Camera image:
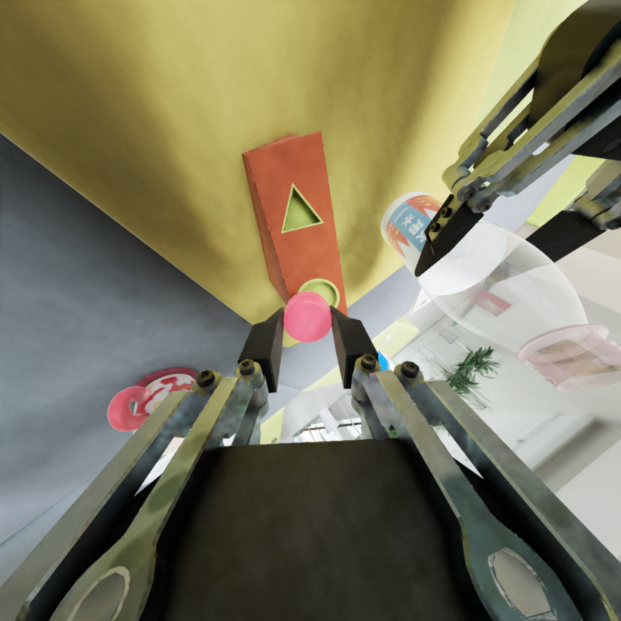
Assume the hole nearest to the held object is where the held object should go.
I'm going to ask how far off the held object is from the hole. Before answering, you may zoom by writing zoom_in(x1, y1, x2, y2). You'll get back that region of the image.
zoom_in(230, 250, 350, 370)
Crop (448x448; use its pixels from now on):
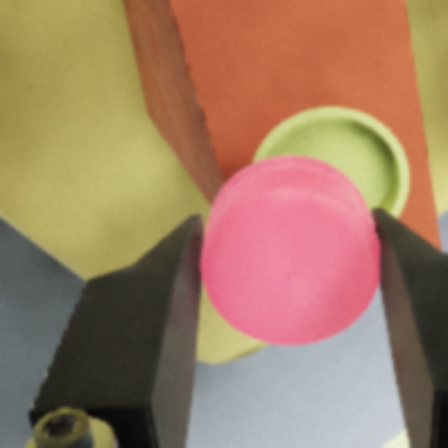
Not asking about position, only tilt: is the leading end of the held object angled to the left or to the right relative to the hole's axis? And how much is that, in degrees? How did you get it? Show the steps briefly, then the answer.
Leading end at (289, 230)
10 mm back along its center line: (291, 254)
If it were straight, that would be at (290, 255)
The difference has a component of 0.8 px to the right
At about 5.44 px/mm, that's 0.8 / 5.44 = 0.1 mm
Its back end leans asin(0.1 / 10) = 1° that way, so its leading end points to the left
Answer: 1 degree left
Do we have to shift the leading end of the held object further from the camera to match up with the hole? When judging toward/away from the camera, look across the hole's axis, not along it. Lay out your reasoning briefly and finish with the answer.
Leading end at (289, 230), hole at (329, 184)
Gap along the axis ≈ 36.9 mm
Pushed straight in, it lands at (288, 162)
Its miss has a component of 26.3 px nearer to the camera
Scale that way ≈ 3.74 px/mm
Offset = 26.3 / 3.74 = 7.0 mm
Answer: Yes
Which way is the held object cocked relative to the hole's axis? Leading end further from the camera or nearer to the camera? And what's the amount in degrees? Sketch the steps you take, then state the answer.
If it were straight, the held object would be seen about 27° from end-on
It's seen about 27° from end-on
Its back end leans 27 - 27 = 0°
Answer: 0 degrees
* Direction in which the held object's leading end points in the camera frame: [-0.04, -0.44, 0.90]
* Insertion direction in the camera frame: [-0.02, -0.45, 0.89]
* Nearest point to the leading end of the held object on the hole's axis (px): (340, 257)
